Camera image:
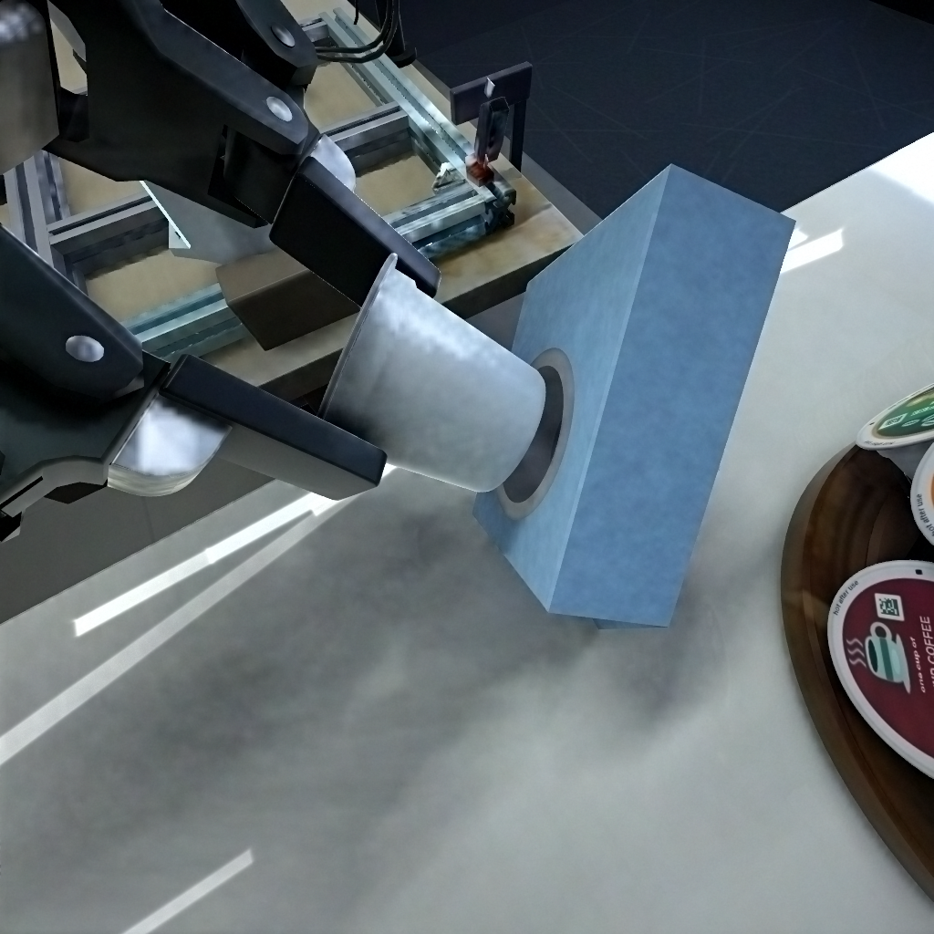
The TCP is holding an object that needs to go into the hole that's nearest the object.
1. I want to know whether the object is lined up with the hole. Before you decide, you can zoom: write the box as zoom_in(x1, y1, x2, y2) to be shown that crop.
zoom_in(300, 240, 700, 640)
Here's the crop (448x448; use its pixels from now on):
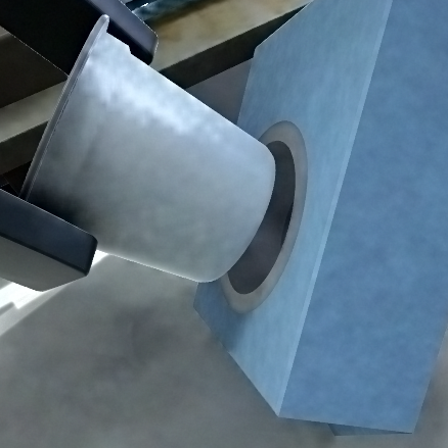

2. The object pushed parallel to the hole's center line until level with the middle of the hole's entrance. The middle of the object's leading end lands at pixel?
[259, 222]

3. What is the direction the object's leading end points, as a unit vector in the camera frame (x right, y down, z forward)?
[0.87, 0.38, 0.30]

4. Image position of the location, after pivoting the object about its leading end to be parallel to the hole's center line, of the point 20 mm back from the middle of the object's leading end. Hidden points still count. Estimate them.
[152, 197]

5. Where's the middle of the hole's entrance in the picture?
[255, 217]

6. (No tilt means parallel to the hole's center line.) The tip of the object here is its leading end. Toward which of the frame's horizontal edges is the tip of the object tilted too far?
Toward the bottom edge

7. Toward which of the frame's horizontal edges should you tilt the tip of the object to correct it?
Toward the top edge

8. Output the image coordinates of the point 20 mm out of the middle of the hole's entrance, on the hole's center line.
[180, 200]

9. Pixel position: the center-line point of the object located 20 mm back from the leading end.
[159, 180]

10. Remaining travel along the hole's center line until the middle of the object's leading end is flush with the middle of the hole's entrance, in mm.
7.1 mm

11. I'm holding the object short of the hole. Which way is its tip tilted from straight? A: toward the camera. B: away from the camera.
B

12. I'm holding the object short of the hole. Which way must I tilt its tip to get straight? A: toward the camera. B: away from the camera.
A

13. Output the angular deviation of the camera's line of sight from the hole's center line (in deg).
68.9

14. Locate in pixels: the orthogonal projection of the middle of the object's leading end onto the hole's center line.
[229, 211]

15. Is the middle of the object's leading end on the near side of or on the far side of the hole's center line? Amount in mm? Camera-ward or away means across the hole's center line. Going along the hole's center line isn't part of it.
3.2 mm to the near side

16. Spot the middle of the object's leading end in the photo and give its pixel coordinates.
[232, 215]
